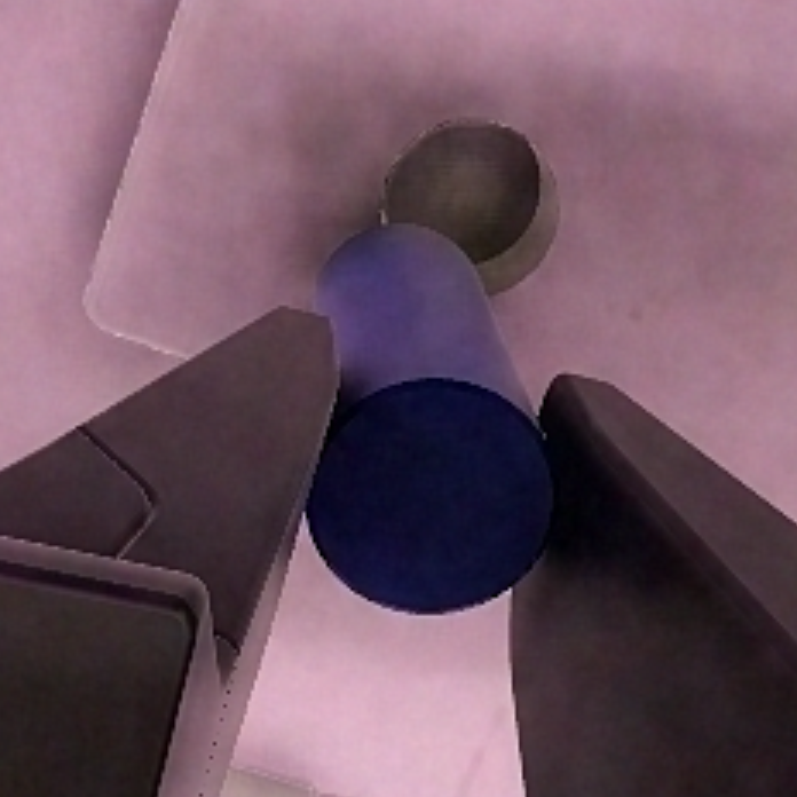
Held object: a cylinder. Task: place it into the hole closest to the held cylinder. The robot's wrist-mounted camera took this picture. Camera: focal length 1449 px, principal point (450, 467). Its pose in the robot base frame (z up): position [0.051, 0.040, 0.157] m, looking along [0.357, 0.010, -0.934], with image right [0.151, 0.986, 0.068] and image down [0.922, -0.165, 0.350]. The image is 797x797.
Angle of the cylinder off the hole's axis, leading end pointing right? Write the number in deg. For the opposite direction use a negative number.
0

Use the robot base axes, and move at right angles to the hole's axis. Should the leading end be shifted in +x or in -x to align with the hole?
-x

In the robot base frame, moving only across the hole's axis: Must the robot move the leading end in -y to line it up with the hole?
no

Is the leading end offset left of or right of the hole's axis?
left

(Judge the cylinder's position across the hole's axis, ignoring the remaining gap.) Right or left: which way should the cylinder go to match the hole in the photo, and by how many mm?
Right, 7 mm

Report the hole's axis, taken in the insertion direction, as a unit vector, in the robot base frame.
[0.00, 0.00, -1.00]

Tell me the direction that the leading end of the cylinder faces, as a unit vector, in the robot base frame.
[0.00, 0.00, -1.00]

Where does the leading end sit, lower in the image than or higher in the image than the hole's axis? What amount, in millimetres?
lower, 9 mm

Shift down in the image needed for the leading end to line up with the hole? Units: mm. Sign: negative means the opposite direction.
-9
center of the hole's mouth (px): (470, 210)
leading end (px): (399, 306)
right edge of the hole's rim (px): (559, 209)
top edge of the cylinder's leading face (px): (398, 221)
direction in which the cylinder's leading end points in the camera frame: [-0.07, -0.35, 0.94]

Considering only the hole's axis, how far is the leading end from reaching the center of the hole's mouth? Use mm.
Can't tell exactly from nearly end-on: probably 0 to 11 mm. A side view would help.
